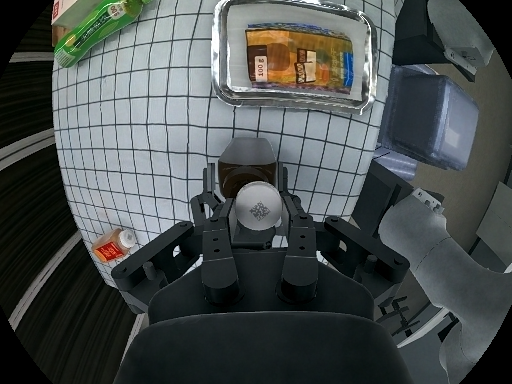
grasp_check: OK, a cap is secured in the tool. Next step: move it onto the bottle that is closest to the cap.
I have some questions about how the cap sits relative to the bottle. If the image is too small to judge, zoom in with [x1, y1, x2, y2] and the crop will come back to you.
[200, 120, 320, 240]
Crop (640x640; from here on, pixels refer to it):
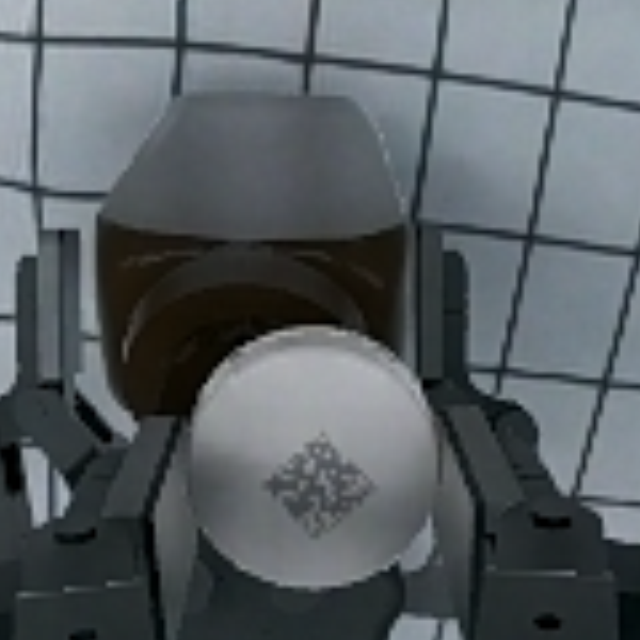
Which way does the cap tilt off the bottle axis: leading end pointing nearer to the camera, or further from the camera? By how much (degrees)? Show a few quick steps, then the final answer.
If it were straight, the cap would be seen about 31° from end-on
It's seen about 18° from end-on
Its back end leans 31 - 18 = 13° nearer to the camera, so its leading end points further from the camera
So: further, 13°
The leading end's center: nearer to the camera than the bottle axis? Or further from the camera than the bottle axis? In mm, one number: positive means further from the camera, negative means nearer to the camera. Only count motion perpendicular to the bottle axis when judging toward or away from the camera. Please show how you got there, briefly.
Leading end at (312, 446), bottle at (247, 419)
Gap along the axis ≈ 9.4 mm
Pushed straight on, it lands at (311, 417)
Its miss has a component of 2.0 px nearer to the camera
Scale that way ≈ 5.31 px/mm
Offset = 2.0 / 5.31 = 0.4 mm
So: -0.4
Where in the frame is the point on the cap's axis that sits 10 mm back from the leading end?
(312, 468)
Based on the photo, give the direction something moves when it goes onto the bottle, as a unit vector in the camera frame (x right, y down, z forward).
[-0.02, -0.46, 0.89]
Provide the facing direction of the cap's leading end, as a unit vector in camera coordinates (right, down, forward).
[0.01, -0.26, 0.97]
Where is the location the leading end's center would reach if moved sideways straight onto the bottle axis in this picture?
(245, 448)
